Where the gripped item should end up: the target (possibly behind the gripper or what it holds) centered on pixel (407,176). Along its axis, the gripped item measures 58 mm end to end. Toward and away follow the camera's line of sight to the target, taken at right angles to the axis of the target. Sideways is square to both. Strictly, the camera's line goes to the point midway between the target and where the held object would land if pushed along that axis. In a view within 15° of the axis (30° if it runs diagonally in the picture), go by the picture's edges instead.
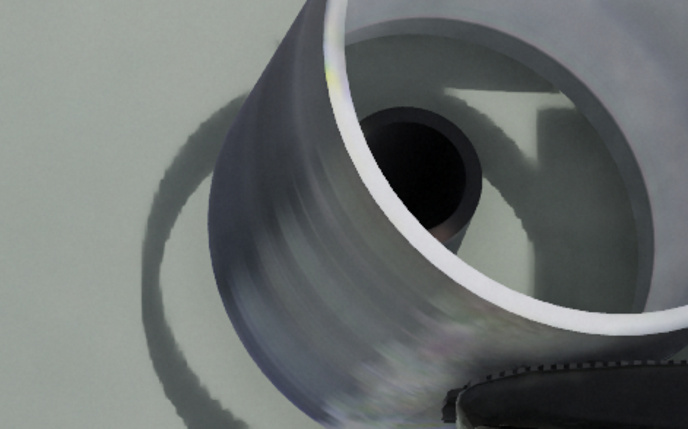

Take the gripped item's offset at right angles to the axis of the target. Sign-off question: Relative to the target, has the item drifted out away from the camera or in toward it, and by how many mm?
In toward the camera, 7.7 mm

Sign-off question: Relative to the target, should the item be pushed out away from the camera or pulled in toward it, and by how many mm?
Out away from the camera, 7.7 mm

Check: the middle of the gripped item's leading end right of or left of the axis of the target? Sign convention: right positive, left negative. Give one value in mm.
+5.4

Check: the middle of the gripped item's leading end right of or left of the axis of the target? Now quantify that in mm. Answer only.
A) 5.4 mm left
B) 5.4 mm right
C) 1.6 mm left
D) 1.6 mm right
B

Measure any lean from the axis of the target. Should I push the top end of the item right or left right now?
Left

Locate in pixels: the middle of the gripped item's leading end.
(434, 234)

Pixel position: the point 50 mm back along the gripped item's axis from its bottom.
(569, 90)

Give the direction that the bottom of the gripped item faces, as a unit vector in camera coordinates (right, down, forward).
[-0.23, 0.38, 0.90]

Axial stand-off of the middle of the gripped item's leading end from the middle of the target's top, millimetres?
5.6 mm

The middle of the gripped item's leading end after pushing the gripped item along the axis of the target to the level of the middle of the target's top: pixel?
(428, 249)
